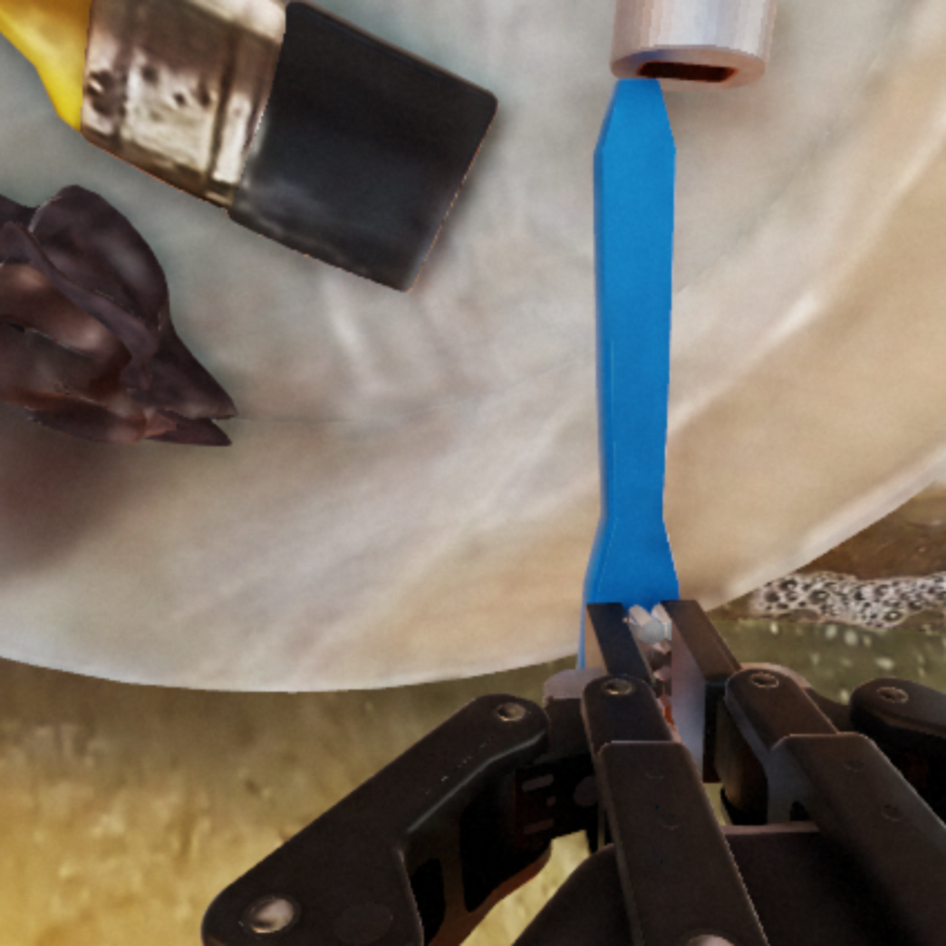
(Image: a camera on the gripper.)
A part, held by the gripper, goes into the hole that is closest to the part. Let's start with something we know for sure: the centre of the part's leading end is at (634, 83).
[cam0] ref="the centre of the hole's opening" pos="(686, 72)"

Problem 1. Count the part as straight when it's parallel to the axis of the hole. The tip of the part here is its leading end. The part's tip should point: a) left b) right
b

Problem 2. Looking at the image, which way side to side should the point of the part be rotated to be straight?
Right

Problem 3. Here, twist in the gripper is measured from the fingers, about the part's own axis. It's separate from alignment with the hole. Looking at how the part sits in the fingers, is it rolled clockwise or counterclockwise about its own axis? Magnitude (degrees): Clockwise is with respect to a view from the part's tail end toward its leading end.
Clockwise, 6 degrees

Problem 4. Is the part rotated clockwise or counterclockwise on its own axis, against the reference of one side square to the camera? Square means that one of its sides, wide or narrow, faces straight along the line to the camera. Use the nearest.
Clockwise

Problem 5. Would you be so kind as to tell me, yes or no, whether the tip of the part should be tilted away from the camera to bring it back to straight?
No

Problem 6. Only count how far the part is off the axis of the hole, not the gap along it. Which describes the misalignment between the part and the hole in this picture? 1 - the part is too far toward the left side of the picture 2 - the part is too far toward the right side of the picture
1

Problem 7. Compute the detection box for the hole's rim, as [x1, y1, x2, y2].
[636, 60, 739, 83]

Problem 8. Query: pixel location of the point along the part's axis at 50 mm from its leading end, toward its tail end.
(633, 339)

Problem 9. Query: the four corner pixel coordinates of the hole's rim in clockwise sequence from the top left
(647, 60), (739, 68), (722, 83), (636, 75)

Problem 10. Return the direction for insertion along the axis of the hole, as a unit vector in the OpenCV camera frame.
[0.07, -0.96, -0.28]

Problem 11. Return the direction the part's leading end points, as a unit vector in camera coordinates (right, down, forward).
[-0.03, -0.98, -0.21]

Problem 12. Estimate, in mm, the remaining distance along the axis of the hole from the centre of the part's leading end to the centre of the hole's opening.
2 mm

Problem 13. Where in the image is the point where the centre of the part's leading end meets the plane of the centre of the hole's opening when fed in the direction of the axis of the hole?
(635, 71)

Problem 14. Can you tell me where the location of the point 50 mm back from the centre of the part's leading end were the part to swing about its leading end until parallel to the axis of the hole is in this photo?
(606, 338)
